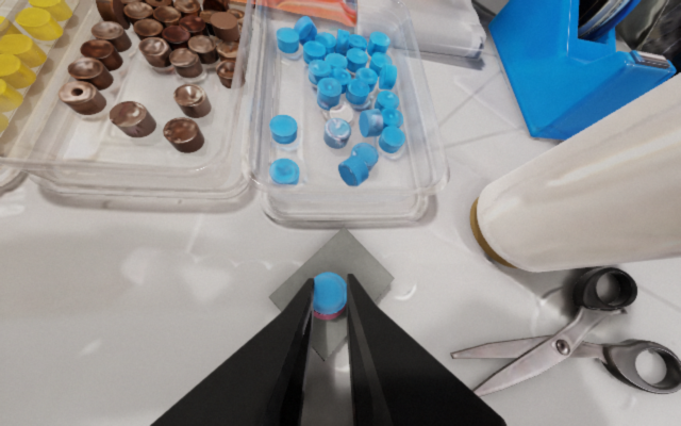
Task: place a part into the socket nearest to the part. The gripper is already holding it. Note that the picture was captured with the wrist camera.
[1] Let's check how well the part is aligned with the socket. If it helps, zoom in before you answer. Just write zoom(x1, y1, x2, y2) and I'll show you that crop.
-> zoom(280, 240, 390, 350)
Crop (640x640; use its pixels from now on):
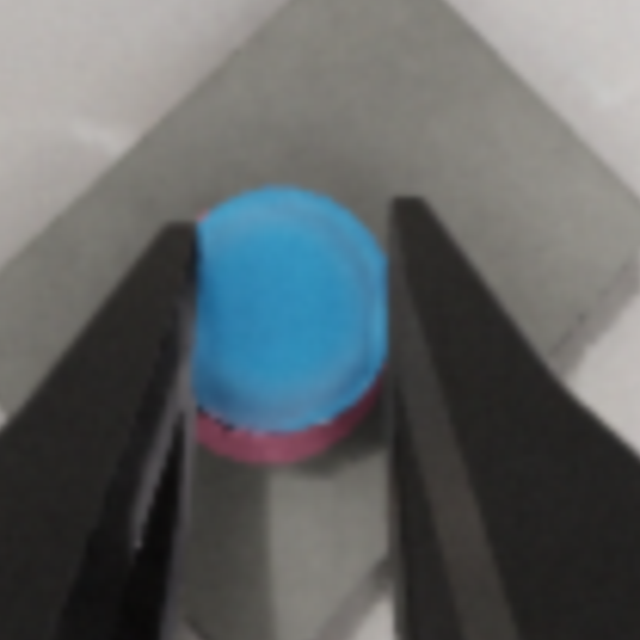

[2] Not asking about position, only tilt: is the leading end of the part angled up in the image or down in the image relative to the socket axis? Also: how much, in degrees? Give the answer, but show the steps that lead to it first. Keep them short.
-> Leading end at [270, 320]
10 mm back along its center line: [280, 306]
If it were straight, that would be at [283, 320]
The difference has a component of 14.7 px up in the image
At about 12.52 px/mm, that's 14.7 / 12.52 = 1.2 mm
Its rear end leans asin(1.2 / 10) = 7° that way, so its leading end points down in the image
So: down, 7 degrees

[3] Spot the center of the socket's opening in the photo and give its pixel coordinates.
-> [272, 323]

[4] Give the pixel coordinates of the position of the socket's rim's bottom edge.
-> [270, 441]

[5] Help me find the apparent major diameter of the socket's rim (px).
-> 230 px

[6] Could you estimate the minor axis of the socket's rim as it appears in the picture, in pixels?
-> 212 px

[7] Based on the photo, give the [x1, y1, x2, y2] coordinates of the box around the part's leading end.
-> [165, 214, 372, 434]

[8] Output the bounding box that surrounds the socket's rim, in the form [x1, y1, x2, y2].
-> [164, 213, 376, 440]

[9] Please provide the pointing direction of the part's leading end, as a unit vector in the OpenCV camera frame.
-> [-0.14, 0.45, 0.88]

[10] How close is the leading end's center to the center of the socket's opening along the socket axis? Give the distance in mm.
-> Unclear when looking along the axis: probably 0 to 13 mm. A look from the side would help.

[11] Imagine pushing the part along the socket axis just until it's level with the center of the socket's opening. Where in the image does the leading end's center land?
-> [266, 320]
